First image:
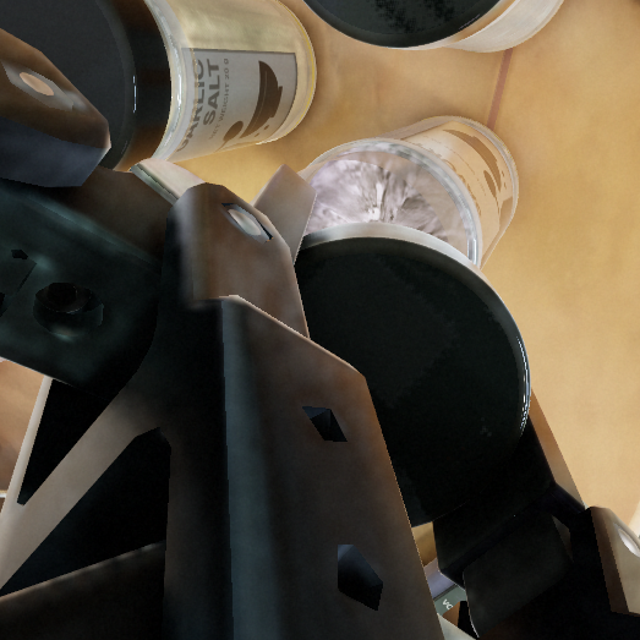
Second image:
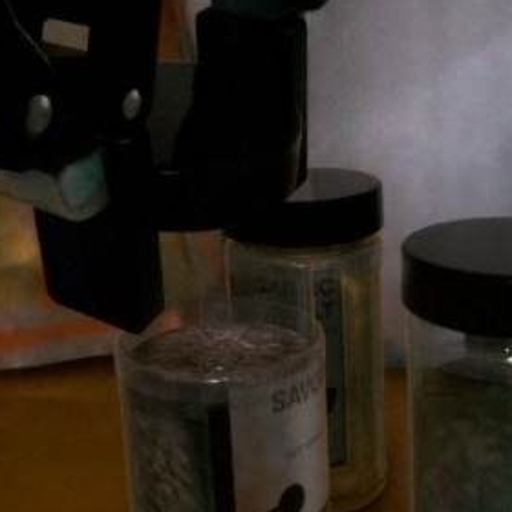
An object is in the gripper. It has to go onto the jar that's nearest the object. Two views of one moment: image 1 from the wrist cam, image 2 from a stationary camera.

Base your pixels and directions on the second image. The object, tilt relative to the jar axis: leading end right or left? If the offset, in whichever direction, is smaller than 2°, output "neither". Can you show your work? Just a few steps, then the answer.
Leading end at (175, 167)
10 mm back along its center line: (177, 118)
If it were straight, that would be at (171, 113)
The difference has a component of 5.4 px right
At about 5.5 px/mm, that's 5.4 / 5.5 = 1.0 mm
Its rear end leans asin(1.0 / 10) = 6° that way, so its leading end points left
Answer: Left

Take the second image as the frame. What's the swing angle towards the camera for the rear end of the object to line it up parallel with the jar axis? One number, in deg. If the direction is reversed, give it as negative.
-18

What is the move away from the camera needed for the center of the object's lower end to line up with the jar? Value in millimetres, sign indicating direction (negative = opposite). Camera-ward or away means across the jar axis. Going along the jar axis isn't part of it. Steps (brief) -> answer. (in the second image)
The second image: leading end at (175, 167), jar at (218, 330)
The first image: leading end at (368, 367), jar at (372, 250)
Let g be the gap along the axis, d the offset away from the second image's camera, and s the offset to the right in the second image
s ≈ -6.3 mm
In the second image it looks 30.6 mm out along the axis: 0.93 g + 0.36 d + 0.01 s = 30.6
In the first image it looks 13.7 mm across the axis (down is positive): -0.74 d - 0.67 s = 13.7
Solving: g = 37.9 mm, d = -12.8 mm
Answer: 12.8

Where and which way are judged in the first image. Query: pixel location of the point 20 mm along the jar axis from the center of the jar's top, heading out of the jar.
(337, 278)

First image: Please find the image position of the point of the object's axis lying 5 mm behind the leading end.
(368, 380)

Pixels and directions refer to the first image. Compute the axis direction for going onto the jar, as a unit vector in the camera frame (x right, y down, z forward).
[0.32, -0.38, 0.87]

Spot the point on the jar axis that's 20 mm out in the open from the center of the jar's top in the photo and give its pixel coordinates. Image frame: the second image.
(212, 238)

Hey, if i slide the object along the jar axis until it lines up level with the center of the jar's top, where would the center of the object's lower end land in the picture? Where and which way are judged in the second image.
(189, 356)

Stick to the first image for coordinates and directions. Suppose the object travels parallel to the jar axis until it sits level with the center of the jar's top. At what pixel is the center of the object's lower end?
(427, 291)
